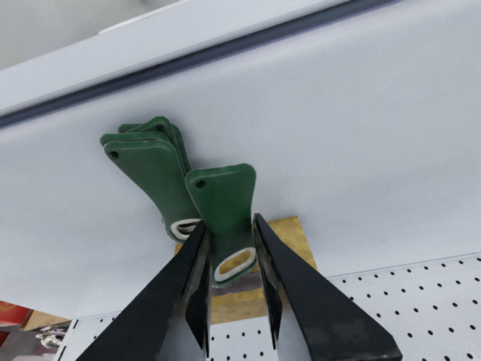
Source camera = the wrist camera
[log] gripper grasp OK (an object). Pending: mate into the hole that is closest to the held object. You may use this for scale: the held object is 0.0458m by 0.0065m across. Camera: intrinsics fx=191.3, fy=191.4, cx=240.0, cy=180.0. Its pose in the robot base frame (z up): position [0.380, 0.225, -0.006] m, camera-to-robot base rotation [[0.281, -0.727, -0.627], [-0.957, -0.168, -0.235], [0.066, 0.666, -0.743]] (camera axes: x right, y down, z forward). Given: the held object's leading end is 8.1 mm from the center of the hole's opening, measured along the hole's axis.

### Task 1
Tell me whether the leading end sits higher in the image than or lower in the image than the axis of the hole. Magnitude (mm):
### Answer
higher, 0.7 mm

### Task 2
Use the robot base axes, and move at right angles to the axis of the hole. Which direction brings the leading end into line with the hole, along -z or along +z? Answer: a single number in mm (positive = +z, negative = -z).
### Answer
0.7
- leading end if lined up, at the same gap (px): [237, 279]
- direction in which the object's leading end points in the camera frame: [0.07, 0.79, 0.61]
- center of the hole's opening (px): [239, 283]

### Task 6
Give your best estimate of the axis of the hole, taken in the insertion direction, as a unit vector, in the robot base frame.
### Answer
[-0.87, -0.49, 0.00]

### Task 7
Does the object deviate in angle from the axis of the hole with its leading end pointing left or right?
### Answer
left

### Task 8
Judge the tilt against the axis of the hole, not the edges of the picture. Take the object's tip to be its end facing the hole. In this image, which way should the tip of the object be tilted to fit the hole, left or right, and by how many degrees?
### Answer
Right, 9 degrees

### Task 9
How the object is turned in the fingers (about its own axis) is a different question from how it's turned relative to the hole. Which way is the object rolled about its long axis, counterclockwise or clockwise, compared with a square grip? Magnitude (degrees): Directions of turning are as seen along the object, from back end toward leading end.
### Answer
counterclockwise, 26°

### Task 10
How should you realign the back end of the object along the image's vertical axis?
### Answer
Tilt it down
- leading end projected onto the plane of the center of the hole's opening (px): [239, 282]
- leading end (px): [237, 278]

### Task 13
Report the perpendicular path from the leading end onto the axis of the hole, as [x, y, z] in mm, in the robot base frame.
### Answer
[0.0, 0.1, 0.7]

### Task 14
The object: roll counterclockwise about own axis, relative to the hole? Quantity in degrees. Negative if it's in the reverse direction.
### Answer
26

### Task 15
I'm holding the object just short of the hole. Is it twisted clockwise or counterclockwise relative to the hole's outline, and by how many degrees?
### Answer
Counterclockwise, 26 degrees.

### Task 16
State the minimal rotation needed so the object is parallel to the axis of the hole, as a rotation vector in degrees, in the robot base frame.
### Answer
[2, -4, 10]
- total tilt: 11°
